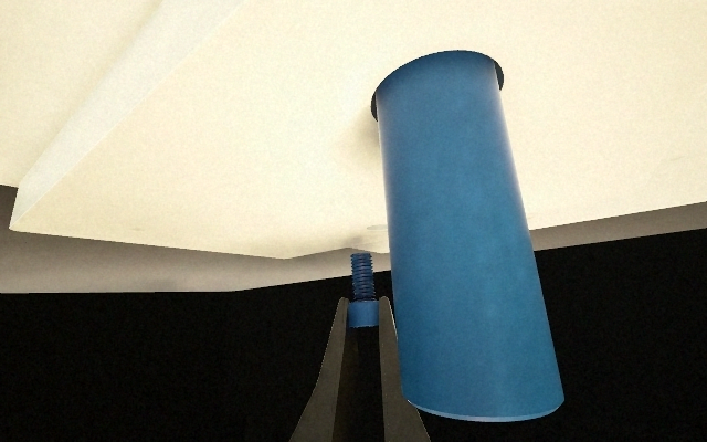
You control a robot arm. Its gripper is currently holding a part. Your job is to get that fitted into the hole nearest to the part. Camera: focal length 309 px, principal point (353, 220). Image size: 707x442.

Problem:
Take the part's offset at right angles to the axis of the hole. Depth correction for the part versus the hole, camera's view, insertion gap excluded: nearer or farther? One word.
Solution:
nearer

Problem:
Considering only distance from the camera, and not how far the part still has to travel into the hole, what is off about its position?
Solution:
It is too far from the camera

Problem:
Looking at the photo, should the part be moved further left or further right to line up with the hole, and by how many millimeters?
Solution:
Further right, 7 mm
